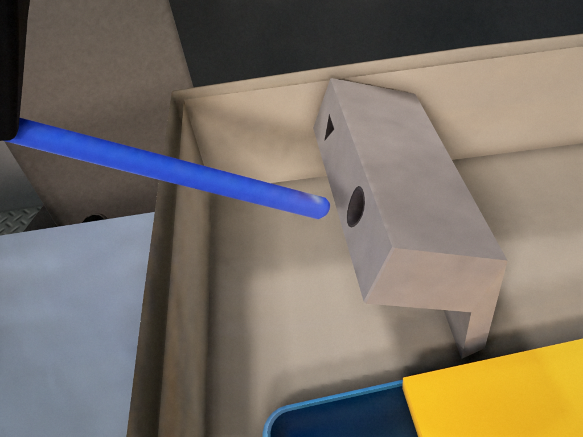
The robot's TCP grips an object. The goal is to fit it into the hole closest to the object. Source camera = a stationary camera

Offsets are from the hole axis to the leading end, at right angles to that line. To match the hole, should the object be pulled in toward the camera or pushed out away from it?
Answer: Pushed out
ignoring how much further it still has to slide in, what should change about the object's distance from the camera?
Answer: make it farther
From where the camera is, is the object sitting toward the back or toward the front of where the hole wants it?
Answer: front
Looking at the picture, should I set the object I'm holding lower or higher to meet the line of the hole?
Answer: higher
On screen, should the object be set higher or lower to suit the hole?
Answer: higher
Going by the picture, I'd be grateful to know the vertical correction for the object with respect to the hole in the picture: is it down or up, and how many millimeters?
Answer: Up, 1.6 mm
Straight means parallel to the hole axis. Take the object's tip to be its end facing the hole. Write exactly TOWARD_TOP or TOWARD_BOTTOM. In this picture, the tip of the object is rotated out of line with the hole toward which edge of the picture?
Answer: TOWARD_BOTTOM
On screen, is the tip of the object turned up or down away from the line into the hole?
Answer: down
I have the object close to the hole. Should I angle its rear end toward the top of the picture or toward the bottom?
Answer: Bottom
